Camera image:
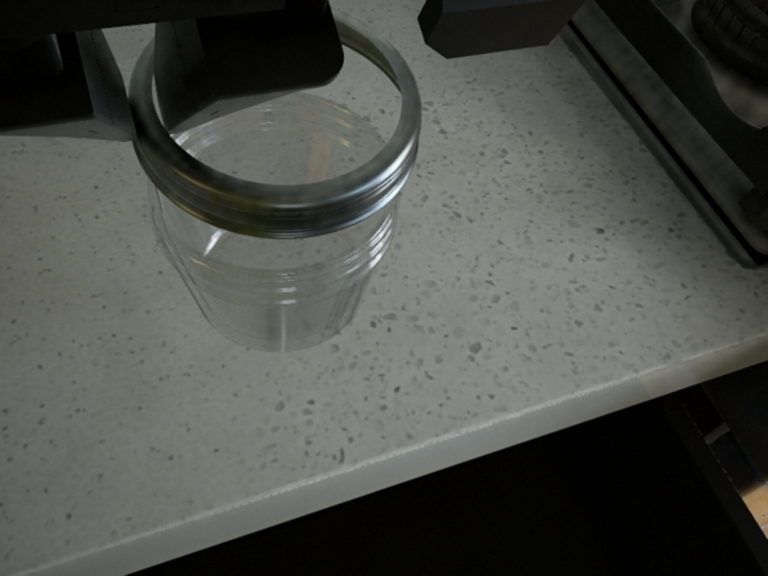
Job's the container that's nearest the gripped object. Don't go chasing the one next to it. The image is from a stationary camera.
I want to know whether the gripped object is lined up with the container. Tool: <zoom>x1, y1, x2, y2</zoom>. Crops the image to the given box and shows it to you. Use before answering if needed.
<zoom>30, 0, 490, 460</zoom>
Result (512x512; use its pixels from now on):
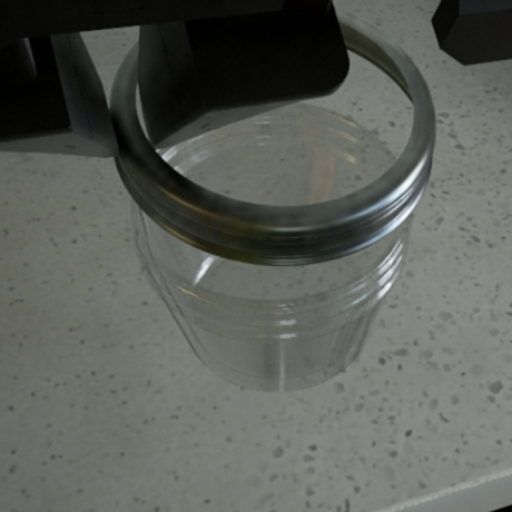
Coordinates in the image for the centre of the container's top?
(273, 191)
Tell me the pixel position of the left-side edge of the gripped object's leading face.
(112, 133)
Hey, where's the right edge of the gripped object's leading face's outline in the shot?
(430, 140)
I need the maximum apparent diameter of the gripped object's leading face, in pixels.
320
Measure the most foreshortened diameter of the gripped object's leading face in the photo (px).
236
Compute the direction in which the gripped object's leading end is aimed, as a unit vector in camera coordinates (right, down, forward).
[-0.15, 0.50, 0.85]
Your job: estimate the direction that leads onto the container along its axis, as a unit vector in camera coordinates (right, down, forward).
[-0.09, 0.55, 0.83]
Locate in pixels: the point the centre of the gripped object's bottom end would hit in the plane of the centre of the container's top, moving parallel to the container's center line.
(279, 171)
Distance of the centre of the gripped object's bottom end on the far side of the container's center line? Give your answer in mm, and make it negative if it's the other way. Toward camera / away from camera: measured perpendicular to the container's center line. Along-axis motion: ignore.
7.9
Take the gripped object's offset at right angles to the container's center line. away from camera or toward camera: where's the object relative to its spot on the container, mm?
away from camera, 7.9 mm
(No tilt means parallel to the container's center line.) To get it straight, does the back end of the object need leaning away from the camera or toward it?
Away from the camera
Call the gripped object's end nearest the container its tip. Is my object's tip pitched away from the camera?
Yes.
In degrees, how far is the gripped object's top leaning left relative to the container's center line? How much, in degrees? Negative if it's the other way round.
-3.2
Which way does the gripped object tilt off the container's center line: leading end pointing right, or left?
Left
